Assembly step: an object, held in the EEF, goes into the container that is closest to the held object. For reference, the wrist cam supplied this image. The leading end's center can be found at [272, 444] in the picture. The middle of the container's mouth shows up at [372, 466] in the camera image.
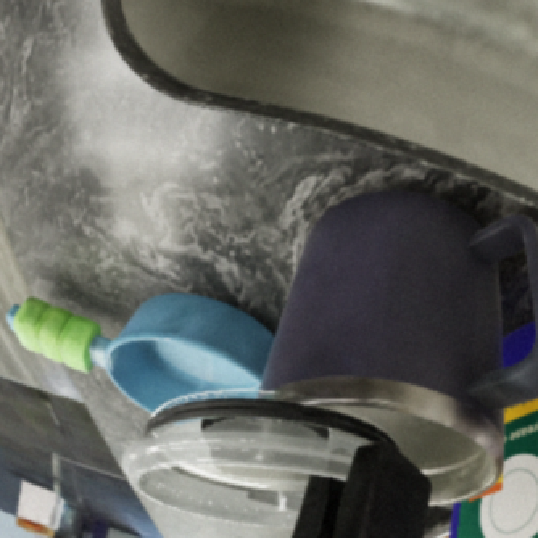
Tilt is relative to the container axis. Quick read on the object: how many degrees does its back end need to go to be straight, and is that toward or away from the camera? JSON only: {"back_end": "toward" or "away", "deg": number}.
{"back_end": "toward", "deg": 4}

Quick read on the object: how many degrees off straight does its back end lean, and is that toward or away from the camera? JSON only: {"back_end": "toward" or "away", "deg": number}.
{"back_end": "away", "deg": 4}

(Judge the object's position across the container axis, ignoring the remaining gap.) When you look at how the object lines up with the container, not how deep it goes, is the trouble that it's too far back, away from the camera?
No

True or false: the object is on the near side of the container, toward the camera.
True

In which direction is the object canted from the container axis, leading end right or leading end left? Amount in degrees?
left, 8°
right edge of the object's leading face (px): [396, 452]
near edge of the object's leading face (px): [267, 389]
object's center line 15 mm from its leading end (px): [267, 491]
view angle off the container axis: 68°
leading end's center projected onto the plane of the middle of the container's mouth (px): [276, 427]
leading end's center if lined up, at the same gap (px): [370, 482]
